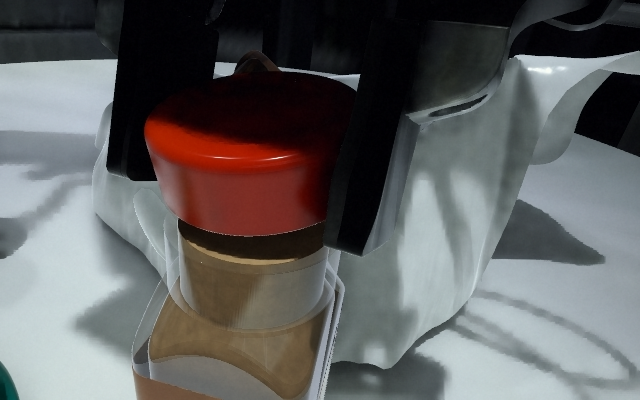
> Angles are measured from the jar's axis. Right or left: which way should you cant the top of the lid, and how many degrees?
Right, 10 degrees
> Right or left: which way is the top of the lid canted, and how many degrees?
Left, 10 degrees
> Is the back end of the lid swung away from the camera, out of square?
No
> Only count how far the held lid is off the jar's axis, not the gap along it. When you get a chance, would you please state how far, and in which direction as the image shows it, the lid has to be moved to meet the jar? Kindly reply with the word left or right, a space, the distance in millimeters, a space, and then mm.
left 1.4 mm
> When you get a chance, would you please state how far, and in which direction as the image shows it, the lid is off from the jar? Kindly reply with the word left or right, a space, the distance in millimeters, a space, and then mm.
right 1.4 mm
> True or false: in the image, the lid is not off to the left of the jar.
True
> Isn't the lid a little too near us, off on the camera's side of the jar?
No
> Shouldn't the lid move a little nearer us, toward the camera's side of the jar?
Yes
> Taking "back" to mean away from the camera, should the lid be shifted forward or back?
forward
